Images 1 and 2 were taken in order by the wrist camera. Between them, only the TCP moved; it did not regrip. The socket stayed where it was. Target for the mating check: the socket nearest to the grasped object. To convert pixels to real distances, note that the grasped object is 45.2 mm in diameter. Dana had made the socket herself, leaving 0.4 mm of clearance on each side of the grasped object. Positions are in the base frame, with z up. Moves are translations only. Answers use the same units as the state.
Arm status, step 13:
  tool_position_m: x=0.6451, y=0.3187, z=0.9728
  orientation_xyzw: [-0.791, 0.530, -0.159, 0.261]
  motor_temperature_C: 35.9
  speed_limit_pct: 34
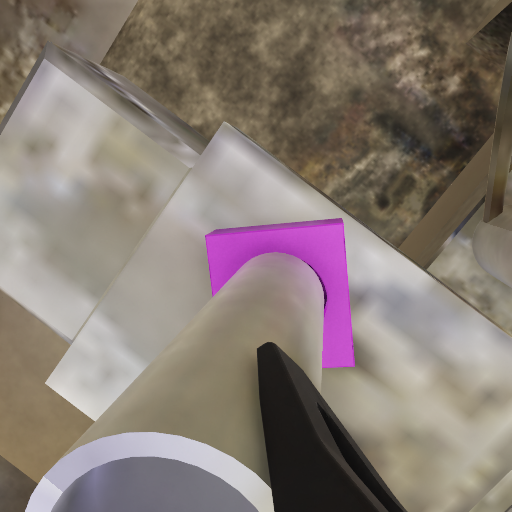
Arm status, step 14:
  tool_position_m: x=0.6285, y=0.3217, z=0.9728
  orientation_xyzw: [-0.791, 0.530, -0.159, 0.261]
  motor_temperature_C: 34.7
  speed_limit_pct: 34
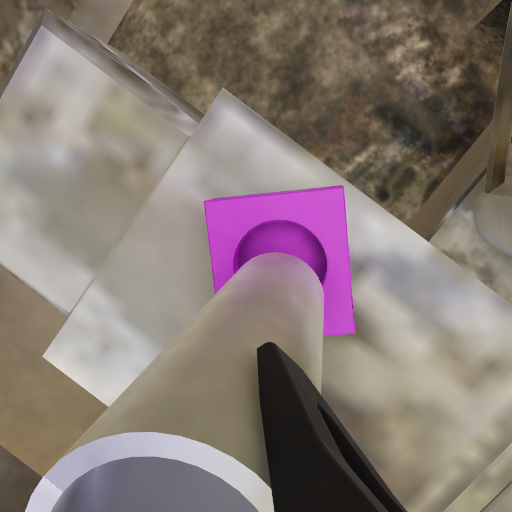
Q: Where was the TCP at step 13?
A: x=0.6451, y=0.3187, z=0.9728
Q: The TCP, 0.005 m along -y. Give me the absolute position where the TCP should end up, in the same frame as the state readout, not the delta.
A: x=0.6285, y=0.3167, z=0.9728
